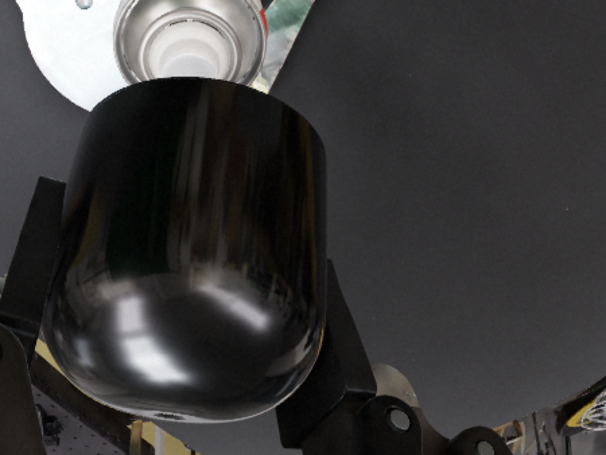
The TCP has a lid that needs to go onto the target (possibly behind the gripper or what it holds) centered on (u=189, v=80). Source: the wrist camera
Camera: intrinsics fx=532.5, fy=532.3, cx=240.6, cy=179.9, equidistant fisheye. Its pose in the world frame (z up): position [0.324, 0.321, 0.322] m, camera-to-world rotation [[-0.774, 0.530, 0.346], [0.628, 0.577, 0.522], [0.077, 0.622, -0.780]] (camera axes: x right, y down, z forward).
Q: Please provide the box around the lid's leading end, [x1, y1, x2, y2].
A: [80, 75, 326, 222]

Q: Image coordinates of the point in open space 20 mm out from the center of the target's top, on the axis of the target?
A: (188, 116)

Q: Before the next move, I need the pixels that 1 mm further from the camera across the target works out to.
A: 3.1

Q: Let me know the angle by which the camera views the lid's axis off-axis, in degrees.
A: 55.5

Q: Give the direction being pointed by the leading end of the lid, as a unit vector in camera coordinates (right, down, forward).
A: [0.07, -0.83, 0.55]

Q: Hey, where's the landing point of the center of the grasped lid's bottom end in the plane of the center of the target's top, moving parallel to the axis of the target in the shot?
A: (199, 68)

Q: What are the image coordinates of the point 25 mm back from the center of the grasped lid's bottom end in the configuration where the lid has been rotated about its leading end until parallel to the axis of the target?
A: (205, 246)

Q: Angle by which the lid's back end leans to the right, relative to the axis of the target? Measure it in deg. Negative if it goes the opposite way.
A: -7.6

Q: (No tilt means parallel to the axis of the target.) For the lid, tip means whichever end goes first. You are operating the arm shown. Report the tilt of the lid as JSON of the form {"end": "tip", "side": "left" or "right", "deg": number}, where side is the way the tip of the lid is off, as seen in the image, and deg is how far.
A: {"end": "tip", "side": "right", "deg": 7.6}

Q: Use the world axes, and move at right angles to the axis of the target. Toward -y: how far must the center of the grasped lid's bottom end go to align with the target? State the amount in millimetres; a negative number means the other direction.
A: -0.8

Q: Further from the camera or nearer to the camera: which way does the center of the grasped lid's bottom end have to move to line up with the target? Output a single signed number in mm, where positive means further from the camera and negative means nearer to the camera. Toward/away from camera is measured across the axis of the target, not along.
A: 3.6

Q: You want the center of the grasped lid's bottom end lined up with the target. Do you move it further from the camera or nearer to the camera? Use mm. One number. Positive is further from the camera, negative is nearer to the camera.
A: 3.6

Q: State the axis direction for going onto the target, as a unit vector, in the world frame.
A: [0.00, 0.00, -1.00]

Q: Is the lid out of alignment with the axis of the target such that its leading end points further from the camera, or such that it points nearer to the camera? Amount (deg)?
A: 18.7 degrees nearer

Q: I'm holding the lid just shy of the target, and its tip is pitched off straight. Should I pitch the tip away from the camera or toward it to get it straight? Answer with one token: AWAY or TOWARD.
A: AWAY

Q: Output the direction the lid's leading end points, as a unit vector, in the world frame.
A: [-0.31, -0.15, -0.94]

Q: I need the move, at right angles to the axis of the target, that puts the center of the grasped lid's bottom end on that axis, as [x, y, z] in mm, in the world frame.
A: [4.6, 0.8, 0.0]
